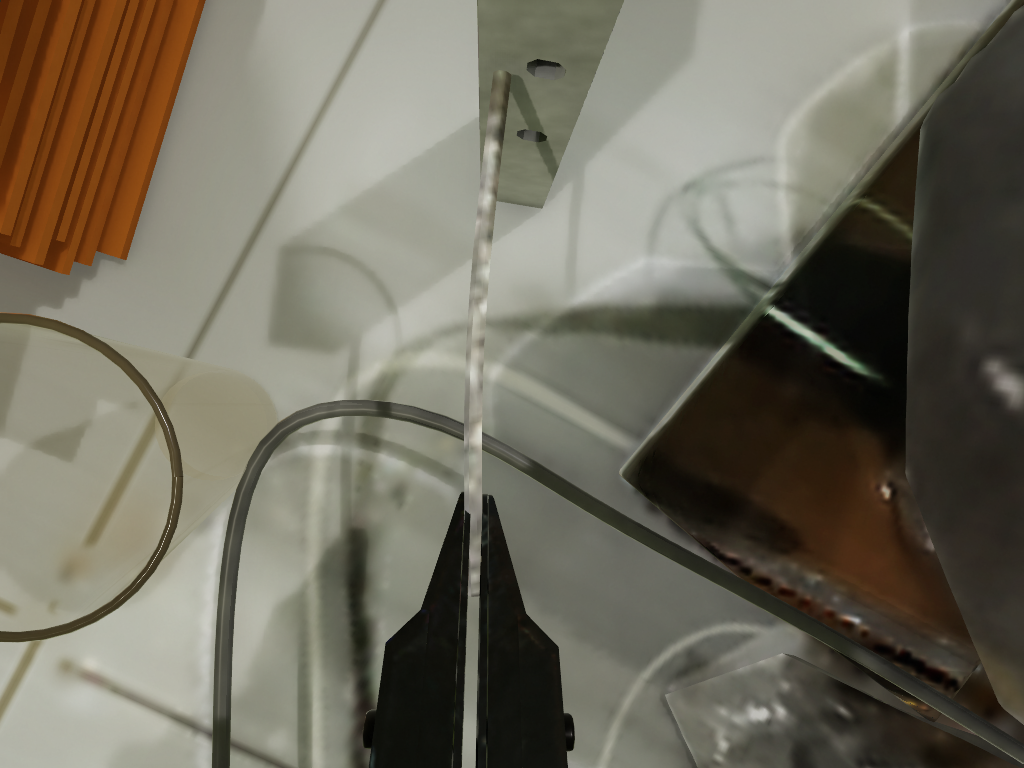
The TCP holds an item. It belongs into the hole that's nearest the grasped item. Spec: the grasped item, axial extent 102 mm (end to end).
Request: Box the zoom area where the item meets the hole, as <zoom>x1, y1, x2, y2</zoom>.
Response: <zoom>360, 20, 600, 260</zoom>
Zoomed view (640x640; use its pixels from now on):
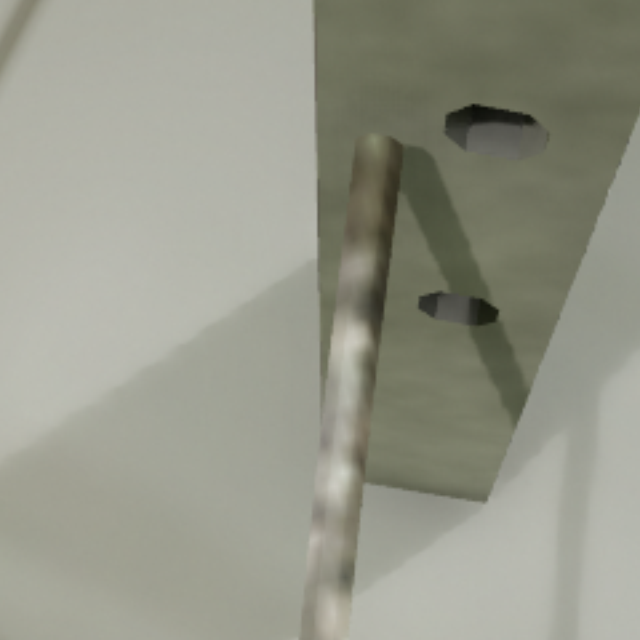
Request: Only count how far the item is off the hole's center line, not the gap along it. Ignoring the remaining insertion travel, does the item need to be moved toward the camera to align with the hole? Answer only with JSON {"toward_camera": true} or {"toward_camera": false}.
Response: {"toward_camera": false}
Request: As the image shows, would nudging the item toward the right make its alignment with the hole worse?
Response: No
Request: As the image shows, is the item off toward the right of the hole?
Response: No
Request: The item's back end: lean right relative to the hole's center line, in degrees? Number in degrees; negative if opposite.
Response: 6
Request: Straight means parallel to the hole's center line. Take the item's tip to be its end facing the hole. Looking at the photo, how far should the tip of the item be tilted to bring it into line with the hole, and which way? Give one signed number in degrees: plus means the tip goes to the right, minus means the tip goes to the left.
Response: 6°
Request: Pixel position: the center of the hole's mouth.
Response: (496, 133)
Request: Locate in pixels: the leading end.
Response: (379, 144)
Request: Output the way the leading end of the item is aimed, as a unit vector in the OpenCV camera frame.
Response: [0.05, -1.00, -0.04]
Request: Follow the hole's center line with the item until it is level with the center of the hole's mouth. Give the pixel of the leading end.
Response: (385, 102)
